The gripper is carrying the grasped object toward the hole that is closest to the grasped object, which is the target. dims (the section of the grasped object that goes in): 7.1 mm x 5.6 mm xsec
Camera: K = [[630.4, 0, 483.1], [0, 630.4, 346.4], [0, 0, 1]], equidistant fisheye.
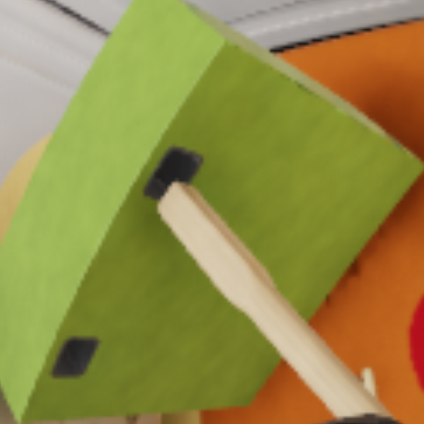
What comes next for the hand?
Shift the grasped object 2 mm right and 2 mm to the far side. Then slide it straight in.

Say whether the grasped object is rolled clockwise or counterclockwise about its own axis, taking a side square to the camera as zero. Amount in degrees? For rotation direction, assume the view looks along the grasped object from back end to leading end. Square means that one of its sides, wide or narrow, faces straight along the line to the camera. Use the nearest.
Unclear from this view: probably between 13° counterclockwise and 45° counterclockwise. A closer look or another angle would help.

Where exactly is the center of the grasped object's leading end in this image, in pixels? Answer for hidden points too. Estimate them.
(173, 196)

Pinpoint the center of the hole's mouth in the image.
(173, 175)

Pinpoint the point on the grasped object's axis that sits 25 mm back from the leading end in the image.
(241, 278)

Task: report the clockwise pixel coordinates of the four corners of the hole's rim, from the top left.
(171, 148), (202, 159), (175, 201), (144, 192)

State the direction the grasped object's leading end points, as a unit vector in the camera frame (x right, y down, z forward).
[-0.70, -0.66, 0.26]

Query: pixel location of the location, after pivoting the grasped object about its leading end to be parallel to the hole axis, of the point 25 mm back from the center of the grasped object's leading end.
(241, 278)

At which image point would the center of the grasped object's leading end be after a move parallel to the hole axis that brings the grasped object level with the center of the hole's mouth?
(159, 178)
